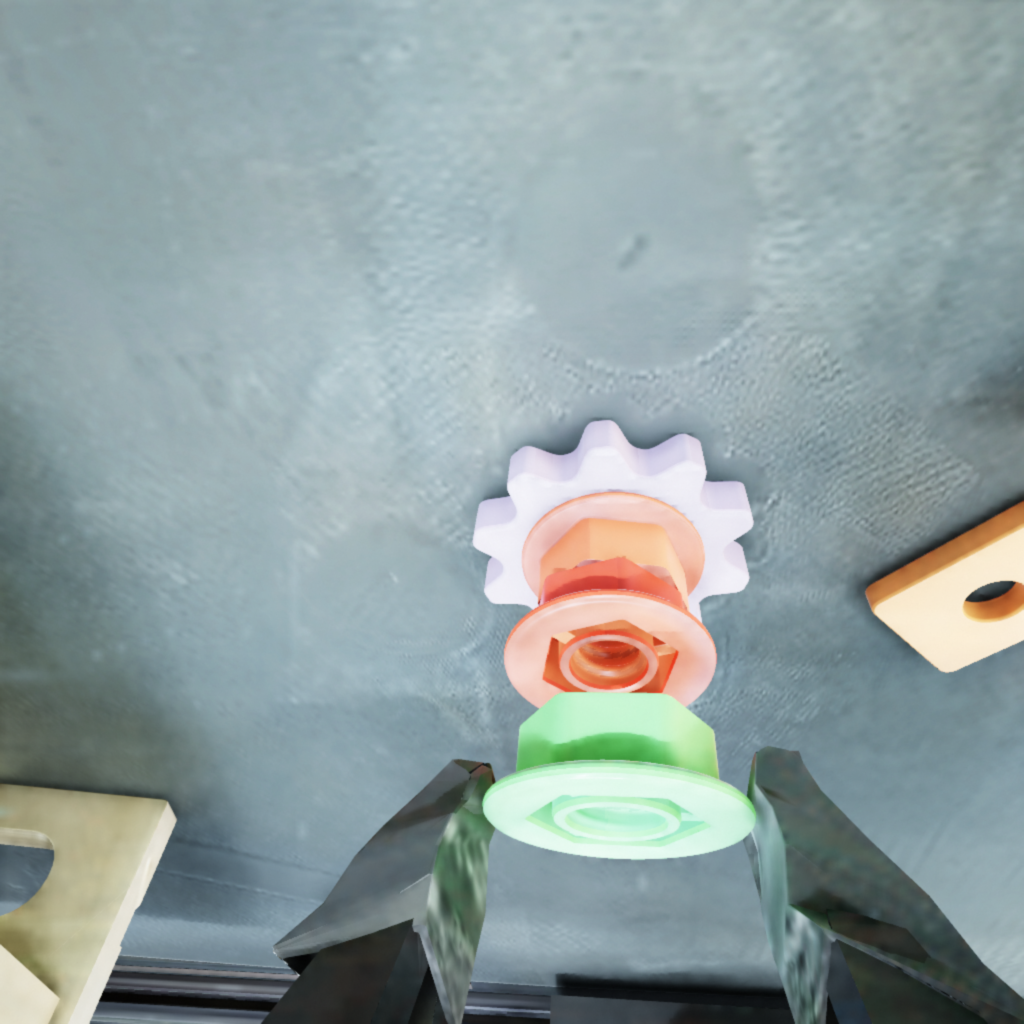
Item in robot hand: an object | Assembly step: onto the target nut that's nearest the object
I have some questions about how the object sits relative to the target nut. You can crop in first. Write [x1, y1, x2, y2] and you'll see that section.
[360, 420, 840, 900]
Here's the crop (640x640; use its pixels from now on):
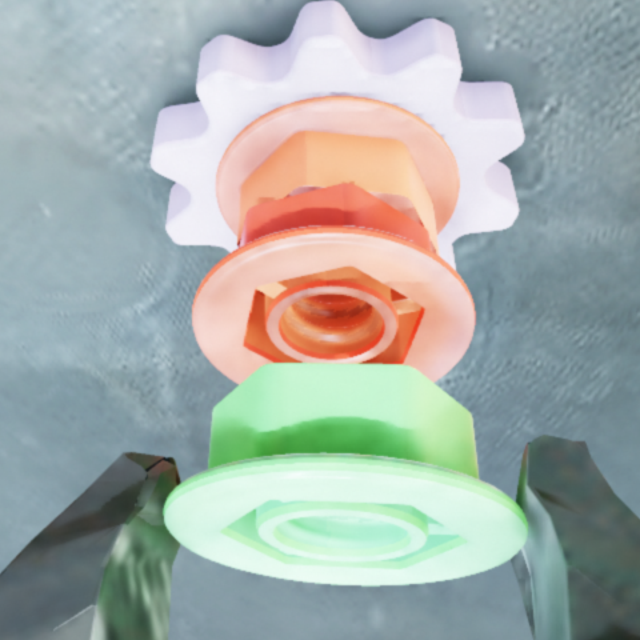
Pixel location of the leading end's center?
(339, 412)
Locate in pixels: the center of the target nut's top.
(331, 332)
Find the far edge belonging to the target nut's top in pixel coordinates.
(334, 412)
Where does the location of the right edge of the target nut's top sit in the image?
(477, 331)
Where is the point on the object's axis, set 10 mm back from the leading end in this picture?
(341, 511)
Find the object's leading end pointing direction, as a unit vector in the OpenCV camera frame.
[0.08, -0.78, 0.63]
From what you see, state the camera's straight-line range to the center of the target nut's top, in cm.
12.4 cm
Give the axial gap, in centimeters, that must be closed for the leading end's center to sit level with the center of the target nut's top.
1.73 cm
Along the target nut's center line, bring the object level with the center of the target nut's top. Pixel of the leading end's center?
(334, 283)
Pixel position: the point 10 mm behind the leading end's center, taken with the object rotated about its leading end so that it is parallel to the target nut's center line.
(343, 503)
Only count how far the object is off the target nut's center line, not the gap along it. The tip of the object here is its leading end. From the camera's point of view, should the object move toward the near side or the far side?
Toward the far side.
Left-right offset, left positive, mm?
-0.6 mm
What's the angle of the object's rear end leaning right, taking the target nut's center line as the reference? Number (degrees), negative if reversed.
-1
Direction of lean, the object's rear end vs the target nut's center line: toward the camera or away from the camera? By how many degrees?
Away, 10°
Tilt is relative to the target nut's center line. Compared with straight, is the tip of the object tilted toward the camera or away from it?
The tip is tilted 10° toward the camera.
